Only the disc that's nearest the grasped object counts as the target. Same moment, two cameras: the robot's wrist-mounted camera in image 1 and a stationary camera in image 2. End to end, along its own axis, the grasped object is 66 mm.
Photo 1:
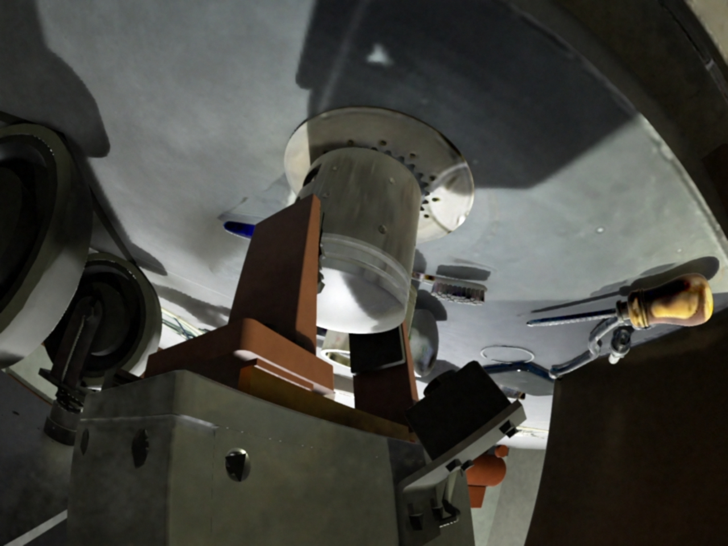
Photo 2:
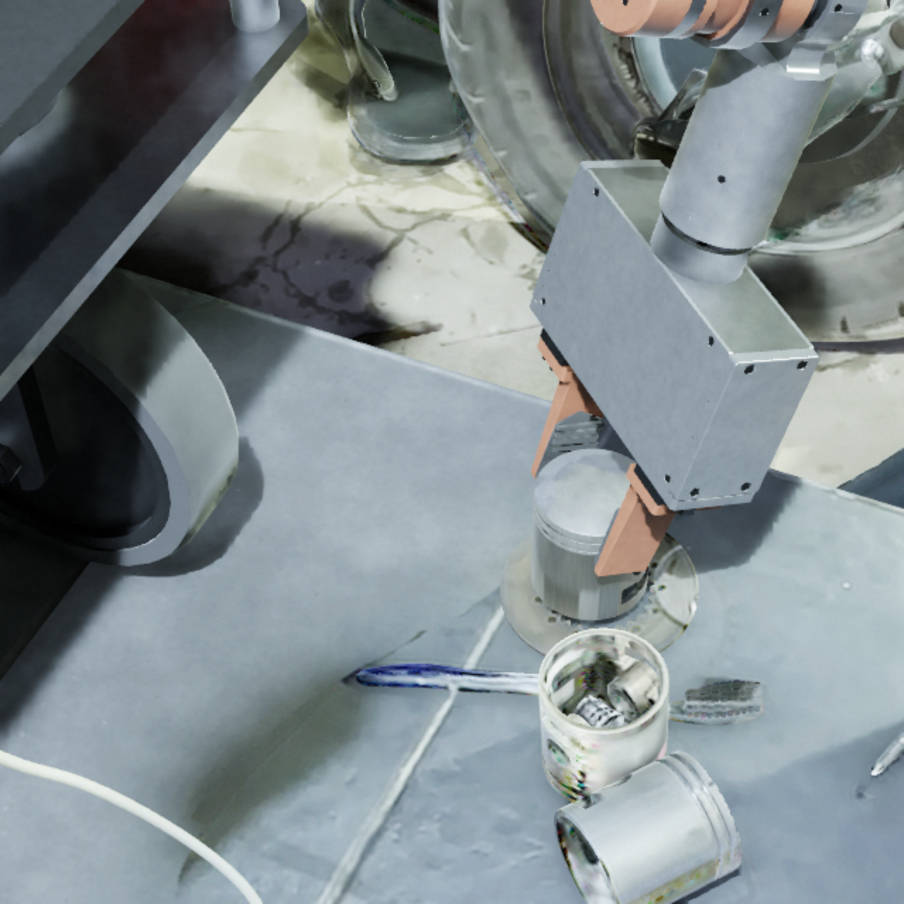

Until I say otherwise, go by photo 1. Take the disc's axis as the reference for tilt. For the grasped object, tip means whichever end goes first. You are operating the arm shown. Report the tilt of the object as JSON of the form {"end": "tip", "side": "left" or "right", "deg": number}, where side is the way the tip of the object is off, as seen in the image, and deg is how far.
{"end": "tip", "side": "left", "deg": 2}
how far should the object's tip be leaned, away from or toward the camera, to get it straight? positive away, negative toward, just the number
-3°
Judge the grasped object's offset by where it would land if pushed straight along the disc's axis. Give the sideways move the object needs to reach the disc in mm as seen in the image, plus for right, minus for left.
+5.2 mm
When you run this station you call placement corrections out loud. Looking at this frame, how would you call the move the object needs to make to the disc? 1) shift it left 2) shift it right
2
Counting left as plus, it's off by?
5.2 mm
